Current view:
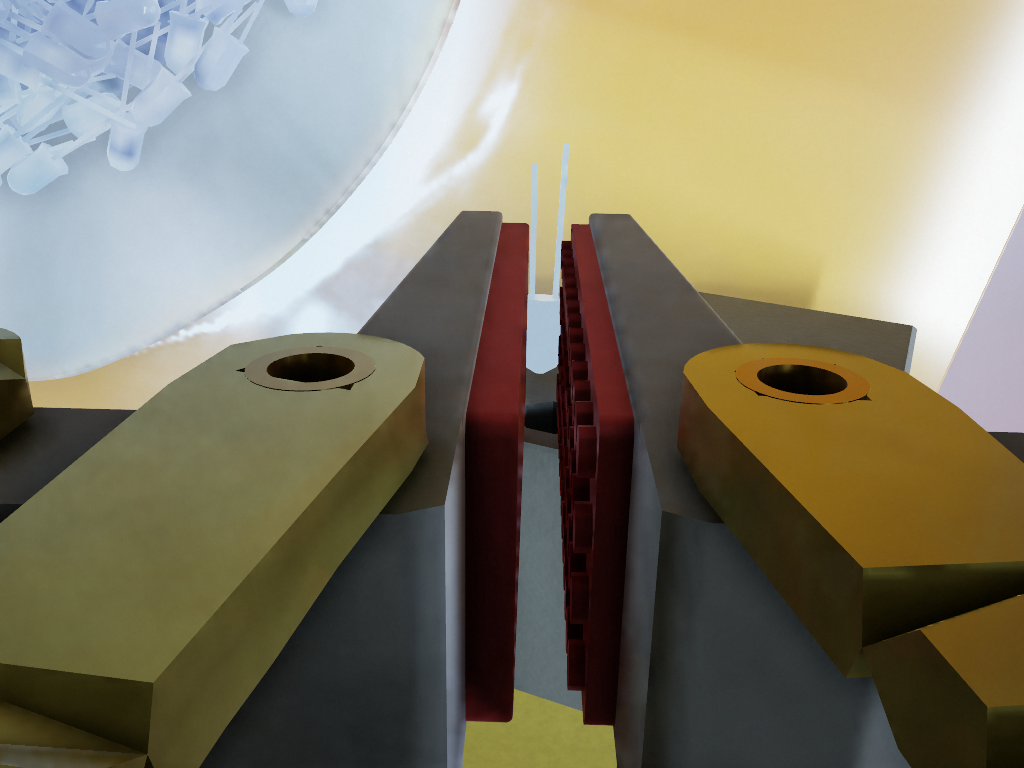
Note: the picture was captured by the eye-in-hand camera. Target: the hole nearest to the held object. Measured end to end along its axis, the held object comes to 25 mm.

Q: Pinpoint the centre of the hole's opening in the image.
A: (553, 417)

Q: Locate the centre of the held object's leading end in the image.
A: (539, 372)

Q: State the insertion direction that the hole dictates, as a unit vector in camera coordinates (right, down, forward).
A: [-0.03, 0.92, 0.40]

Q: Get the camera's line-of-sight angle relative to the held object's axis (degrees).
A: 78

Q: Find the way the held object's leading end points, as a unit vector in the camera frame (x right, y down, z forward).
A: [-0.05, 0.97, 0.22]

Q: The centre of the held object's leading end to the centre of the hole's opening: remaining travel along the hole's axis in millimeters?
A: 8.4 mm

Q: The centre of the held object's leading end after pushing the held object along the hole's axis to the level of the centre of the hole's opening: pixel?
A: (536, 439)

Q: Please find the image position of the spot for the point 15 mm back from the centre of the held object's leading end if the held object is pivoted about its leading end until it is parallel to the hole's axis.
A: (545, 243)

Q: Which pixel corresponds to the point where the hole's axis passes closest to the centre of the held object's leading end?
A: (557, 352)

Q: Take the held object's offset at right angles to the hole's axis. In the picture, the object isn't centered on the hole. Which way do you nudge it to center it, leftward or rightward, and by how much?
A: Rightward, 2.0 mm

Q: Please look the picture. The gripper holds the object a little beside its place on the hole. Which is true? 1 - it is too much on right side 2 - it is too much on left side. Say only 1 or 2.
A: 2

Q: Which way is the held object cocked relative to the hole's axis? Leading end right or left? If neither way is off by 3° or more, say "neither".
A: neither

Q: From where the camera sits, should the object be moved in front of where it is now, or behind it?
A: behind

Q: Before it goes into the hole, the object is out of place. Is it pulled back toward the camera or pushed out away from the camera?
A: Pulled back

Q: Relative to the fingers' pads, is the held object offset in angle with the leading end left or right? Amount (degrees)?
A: 2° left

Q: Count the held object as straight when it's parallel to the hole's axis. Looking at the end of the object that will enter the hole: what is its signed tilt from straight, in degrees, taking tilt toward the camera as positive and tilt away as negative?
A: 11°
